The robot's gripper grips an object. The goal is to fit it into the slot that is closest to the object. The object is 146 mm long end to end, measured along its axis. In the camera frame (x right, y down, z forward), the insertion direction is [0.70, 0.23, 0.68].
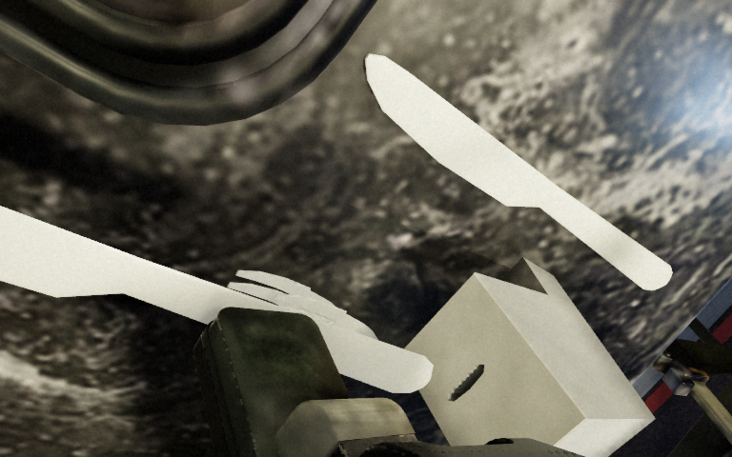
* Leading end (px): [426, 381]
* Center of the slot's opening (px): [466, 383]
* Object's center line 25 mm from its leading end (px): [332, 349]
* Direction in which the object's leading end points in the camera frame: [0.85, 0.37, 0.38]
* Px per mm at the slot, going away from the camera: 3.2
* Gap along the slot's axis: 21.3 mm
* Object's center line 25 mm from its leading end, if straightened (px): [348, 375]
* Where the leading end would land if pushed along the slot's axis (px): [478, 384]
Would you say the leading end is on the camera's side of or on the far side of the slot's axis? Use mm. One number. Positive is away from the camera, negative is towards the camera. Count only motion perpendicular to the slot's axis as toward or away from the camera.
-3.8
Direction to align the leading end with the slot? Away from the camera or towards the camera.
Away
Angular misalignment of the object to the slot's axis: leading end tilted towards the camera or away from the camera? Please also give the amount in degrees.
Towards, 17.1 degrees
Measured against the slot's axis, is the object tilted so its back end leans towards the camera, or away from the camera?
Away
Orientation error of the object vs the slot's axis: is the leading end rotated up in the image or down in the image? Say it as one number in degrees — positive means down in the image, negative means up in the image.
+11.7
